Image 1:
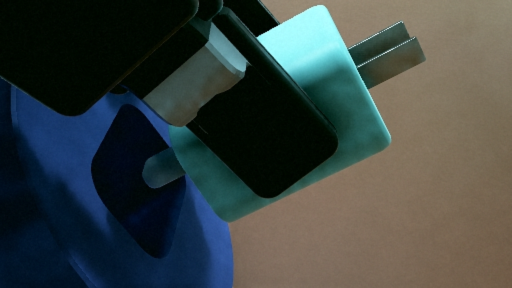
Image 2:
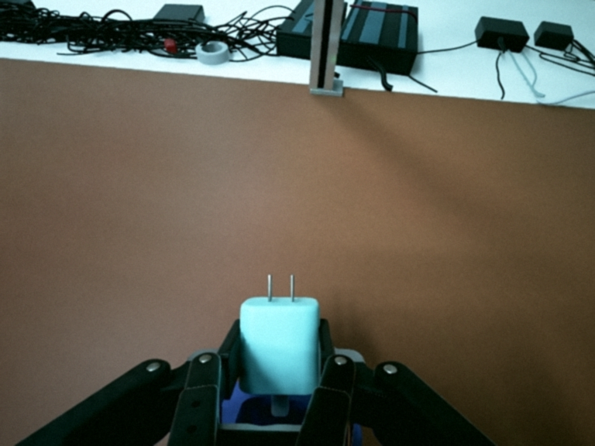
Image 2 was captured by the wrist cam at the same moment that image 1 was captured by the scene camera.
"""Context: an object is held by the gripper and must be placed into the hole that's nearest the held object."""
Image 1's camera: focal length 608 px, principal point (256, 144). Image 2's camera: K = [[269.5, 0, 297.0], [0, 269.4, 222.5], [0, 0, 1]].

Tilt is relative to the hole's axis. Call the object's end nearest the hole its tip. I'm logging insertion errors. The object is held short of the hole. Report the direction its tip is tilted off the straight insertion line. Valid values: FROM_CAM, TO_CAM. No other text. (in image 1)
TO_CAM

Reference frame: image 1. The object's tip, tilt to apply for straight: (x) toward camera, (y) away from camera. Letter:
y

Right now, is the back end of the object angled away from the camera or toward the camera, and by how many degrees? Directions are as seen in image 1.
Away from the camera, 5 degrees
